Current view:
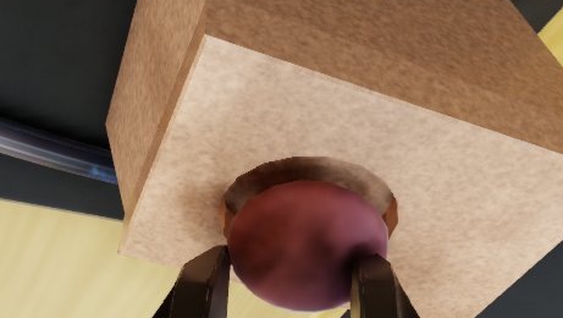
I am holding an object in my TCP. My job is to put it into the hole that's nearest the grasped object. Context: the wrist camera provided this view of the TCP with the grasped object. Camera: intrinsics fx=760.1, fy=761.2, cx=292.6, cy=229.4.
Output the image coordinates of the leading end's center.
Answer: (307, 238)

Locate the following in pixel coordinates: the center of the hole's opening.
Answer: (308, 219)

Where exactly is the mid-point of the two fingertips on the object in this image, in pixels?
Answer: (288, 249)

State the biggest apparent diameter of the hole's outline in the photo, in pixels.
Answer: 180 px

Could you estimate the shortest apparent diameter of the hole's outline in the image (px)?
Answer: 115 px

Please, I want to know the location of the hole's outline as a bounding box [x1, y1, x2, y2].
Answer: [218, 155, 397, 271]

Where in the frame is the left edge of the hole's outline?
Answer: (217, 219)

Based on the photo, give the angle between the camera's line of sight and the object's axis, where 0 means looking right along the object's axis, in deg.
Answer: 43 degrees

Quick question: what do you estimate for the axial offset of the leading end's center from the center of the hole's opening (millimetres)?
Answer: 3.3 mm

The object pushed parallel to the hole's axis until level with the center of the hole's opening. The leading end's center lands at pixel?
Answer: (307, 227)

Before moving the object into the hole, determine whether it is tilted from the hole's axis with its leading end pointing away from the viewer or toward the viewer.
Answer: Away

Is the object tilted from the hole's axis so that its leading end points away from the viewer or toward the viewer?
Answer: Away

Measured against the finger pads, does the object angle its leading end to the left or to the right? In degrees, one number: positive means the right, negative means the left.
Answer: 0

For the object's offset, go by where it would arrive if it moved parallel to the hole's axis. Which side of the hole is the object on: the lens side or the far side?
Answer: the far side

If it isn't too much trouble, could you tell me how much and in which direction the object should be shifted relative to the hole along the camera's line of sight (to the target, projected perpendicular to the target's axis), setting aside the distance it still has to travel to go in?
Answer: 3.4 mm toward the camera
